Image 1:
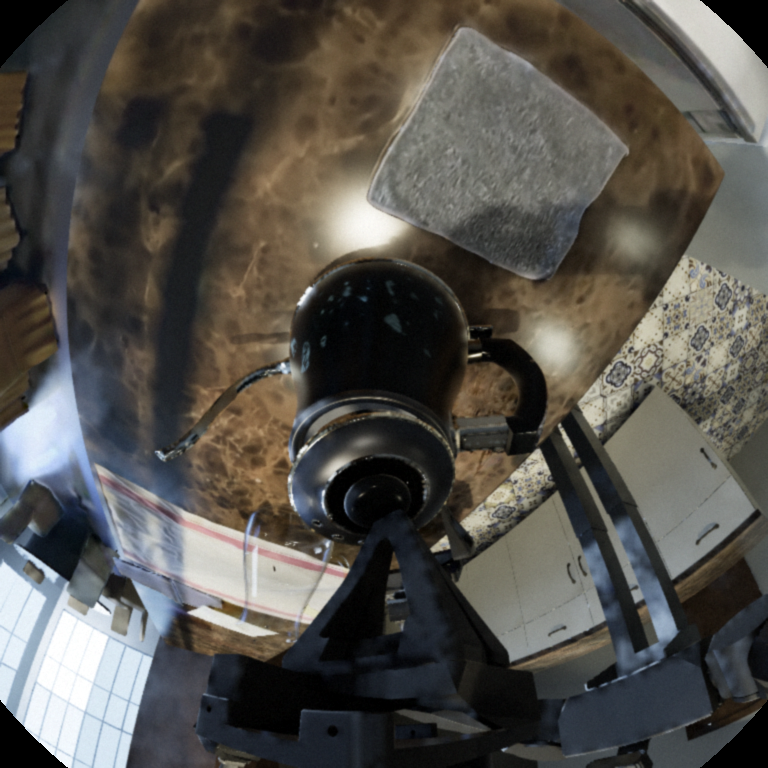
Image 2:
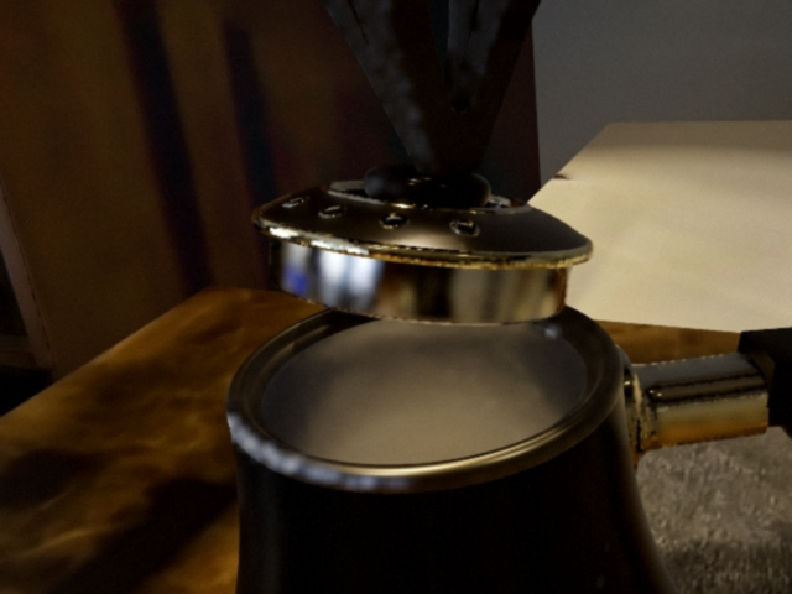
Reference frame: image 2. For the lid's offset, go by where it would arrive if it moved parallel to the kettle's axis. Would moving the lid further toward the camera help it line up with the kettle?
Yes

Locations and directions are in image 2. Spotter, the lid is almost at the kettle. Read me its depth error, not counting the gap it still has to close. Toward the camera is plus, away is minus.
-9.5 mm

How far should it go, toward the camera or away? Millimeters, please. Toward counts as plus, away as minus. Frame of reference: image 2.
+9.5 mm

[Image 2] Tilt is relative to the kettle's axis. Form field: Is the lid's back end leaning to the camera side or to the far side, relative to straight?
The back end leans 10.3° to the far side.

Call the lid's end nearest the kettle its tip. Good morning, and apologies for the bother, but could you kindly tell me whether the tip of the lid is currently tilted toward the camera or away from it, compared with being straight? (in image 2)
Toward

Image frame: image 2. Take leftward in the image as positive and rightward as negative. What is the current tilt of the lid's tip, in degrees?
12.1°

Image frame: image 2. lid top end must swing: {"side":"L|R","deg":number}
{"side":"L","deg":12.1}

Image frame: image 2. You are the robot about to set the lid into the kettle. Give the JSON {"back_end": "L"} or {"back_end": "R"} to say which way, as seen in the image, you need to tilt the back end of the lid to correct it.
{"back_end": "L"}

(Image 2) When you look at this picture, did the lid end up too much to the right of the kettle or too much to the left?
right
